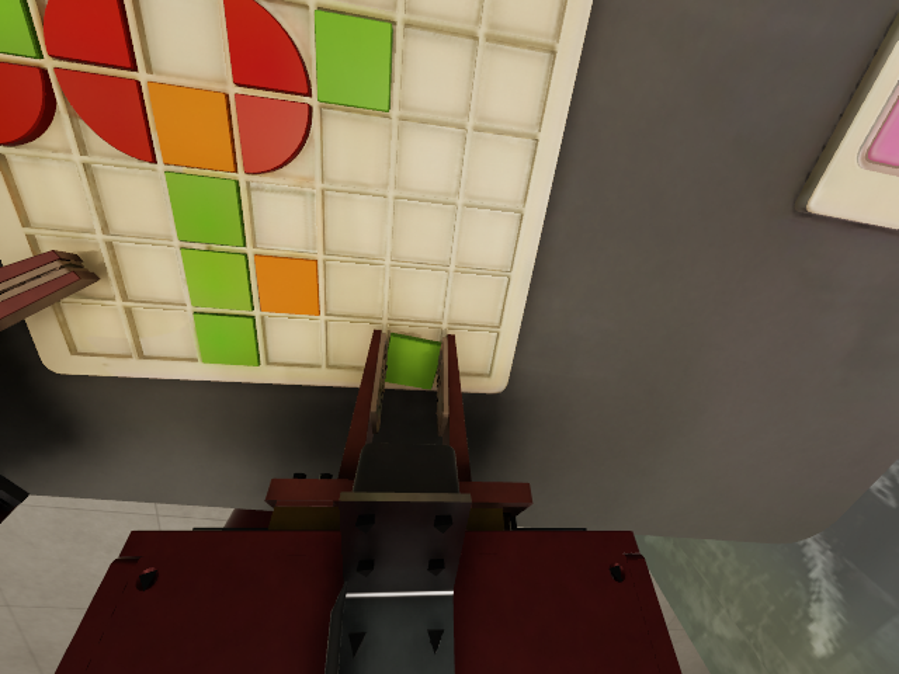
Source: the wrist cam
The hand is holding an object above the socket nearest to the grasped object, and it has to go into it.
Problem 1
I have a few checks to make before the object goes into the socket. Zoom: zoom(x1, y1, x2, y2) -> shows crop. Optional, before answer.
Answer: zoom(340, 280, 490, 430)
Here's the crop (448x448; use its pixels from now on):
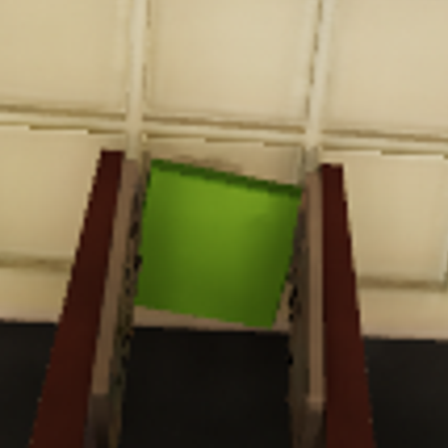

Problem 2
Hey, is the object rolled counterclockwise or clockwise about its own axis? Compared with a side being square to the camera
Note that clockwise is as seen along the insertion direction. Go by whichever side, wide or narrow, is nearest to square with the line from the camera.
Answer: Clockwise

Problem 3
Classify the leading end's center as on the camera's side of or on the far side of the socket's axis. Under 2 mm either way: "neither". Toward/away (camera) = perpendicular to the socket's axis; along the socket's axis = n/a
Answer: Far side

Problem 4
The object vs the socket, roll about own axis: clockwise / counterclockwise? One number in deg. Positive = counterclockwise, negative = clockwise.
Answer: -7

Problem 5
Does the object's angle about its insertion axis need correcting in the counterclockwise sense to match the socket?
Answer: Yes.

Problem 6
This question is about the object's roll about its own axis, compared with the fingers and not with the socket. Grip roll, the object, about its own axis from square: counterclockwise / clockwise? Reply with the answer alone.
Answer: Clockwise

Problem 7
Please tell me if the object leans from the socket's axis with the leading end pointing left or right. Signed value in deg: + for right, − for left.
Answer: 0
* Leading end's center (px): (214, 240)
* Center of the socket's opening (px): (216, 212)
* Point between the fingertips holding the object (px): (219, 206)
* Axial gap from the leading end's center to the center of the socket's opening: 0.1 cm
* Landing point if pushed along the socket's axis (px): (214, 238)
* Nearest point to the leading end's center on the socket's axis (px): (216, 214)
